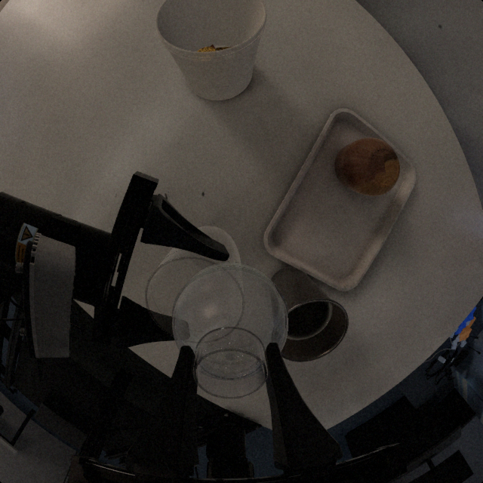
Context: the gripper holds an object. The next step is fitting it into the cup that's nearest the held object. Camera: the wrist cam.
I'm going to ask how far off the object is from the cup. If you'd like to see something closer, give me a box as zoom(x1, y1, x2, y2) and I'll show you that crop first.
zoom(60, 180, 340, 460)
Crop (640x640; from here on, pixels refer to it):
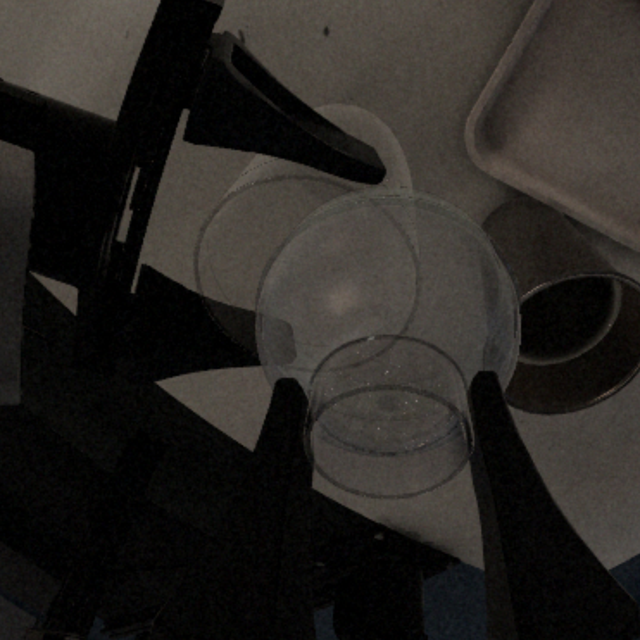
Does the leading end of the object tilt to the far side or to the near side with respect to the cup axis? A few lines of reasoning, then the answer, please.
If it were straight, the object would be seen about 33° from end-on
It's seen about 29° from end-on
Its tail end leans 33 - 29 = 4° to the near side, so its leading end points to the far side
=> far side
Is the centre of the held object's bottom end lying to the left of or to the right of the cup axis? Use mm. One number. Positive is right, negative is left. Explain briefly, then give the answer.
Leading end at [388, 295], cup at [304, 284]
Gap along the axis ≈ 6.7 mm
Pushed straight in, it lands at [388, 285]
Its miss has a component of 83.7 px right
Scale that way ≈ 2.75 px/mm
Offset = 83.7 / 2.75 = 30.4 mm
=> 30.4
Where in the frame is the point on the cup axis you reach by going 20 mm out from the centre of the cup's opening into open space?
[295, 315]
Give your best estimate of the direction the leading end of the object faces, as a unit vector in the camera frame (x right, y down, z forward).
[-0.04, -0.21, 0.98]
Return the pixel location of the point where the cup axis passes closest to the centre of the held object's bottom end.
[301, 294]
